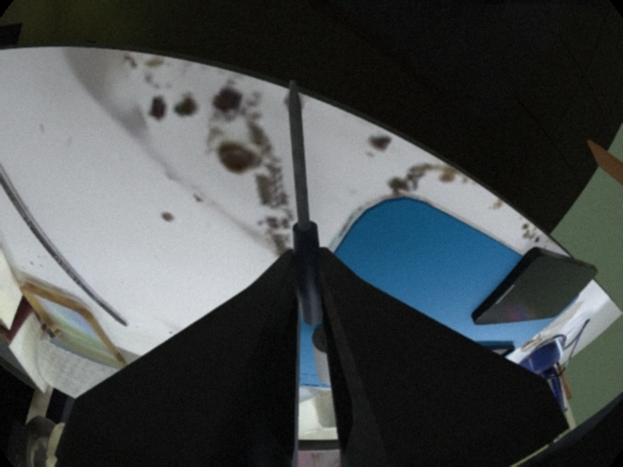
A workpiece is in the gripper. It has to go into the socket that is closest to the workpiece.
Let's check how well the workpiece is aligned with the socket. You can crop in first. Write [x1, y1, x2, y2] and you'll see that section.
[270, 260, 370, 360]
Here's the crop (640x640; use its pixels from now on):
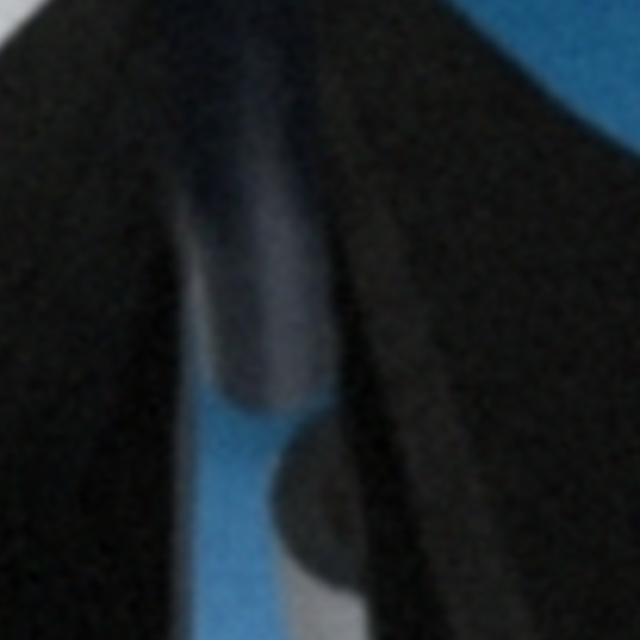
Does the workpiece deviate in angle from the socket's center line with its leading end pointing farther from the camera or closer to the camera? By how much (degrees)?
1 degree closer
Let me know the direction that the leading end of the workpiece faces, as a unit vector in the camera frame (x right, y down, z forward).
[0.05, 0.78, 0.62]
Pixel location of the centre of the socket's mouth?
[391, 492]
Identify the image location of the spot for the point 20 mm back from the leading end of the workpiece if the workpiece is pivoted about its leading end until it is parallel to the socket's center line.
[248, 182]
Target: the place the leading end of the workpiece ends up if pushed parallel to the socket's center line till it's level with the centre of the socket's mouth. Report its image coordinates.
[282, 451]
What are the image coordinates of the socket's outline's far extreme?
[385, 430]
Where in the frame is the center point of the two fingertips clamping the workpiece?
[244, 27]
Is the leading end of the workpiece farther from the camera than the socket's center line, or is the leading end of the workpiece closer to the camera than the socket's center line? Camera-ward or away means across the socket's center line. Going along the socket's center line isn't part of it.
farther
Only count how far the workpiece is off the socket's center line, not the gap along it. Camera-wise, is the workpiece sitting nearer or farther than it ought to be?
farther
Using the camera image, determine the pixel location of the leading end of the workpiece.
[272, 370]
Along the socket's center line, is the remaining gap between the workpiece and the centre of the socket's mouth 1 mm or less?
no
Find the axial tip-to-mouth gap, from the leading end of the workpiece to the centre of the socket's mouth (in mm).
11.0
